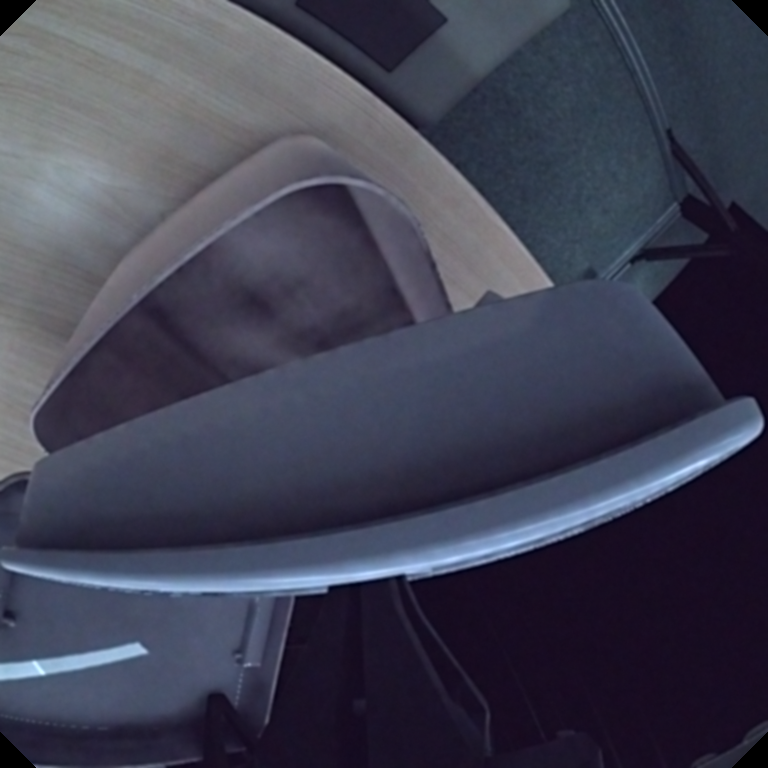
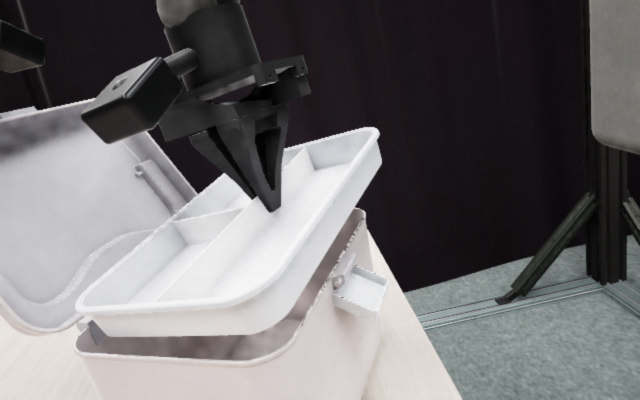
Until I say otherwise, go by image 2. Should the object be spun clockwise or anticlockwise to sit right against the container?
anticlockwise

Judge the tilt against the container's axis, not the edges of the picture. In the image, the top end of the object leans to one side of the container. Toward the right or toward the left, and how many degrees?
Toward the left, 11°

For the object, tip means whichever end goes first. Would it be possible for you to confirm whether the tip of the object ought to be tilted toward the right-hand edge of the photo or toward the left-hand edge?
It ought to be tilted toward the left-hand edge.

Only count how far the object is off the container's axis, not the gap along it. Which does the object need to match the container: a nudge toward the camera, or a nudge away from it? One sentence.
It needs a nudge away from the camera.

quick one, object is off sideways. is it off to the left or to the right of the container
to the right

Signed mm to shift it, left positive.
18 mm

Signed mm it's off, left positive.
-18 mm
